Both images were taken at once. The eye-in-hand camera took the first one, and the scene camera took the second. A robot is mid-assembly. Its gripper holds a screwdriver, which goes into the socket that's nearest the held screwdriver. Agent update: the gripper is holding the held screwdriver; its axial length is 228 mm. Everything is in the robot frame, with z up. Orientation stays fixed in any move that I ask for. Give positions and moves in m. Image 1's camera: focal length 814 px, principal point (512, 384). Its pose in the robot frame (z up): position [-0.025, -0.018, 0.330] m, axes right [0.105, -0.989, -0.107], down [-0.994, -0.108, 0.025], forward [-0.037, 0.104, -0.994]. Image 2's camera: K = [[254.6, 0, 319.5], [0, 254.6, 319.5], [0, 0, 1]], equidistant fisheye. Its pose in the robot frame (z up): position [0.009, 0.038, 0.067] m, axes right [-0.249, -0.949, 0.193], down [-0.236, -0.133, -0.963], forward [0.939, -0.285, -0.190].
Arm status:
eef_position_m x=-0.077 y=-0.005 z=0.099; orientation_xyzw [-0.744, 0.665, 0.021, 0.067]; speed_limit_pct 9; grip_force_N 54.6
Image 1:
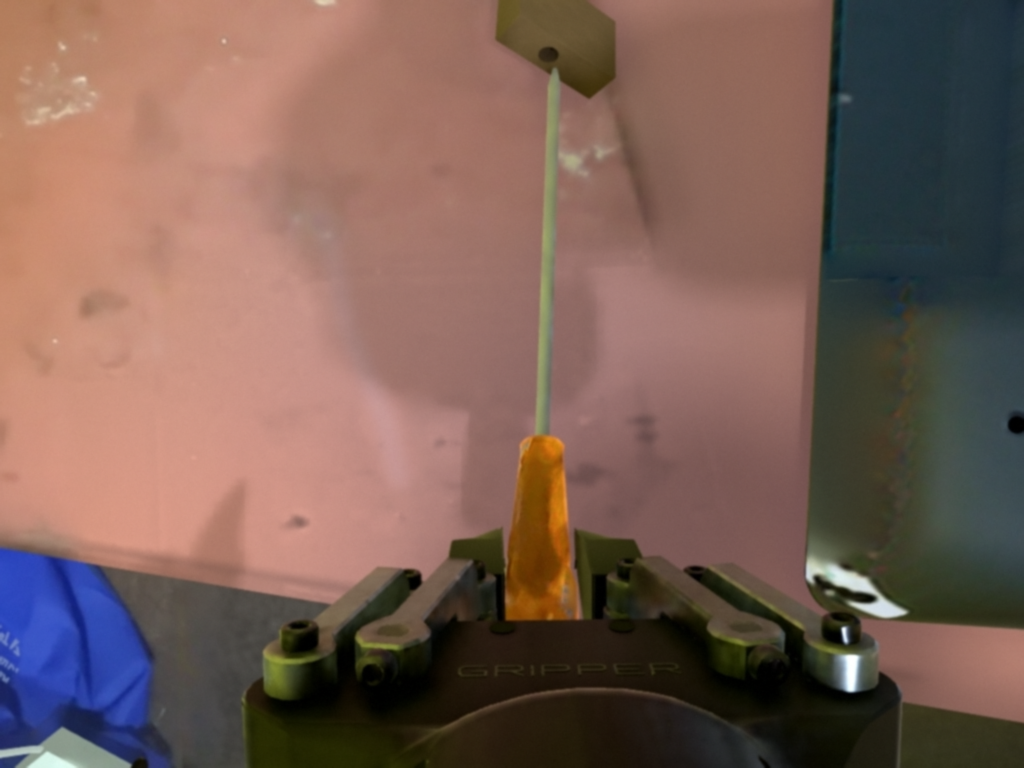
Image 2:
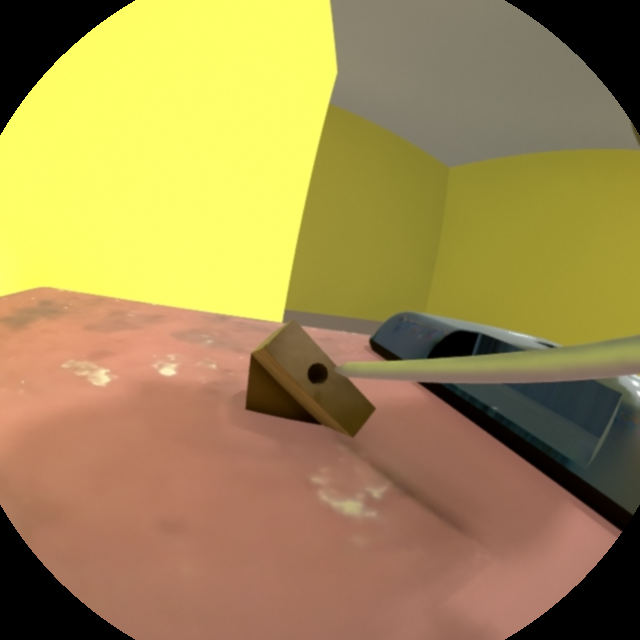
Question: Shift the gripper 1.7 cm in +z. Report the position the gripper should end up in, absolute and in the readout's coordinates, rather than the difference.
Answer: x=-0.077 y=-0.005 z=0.116
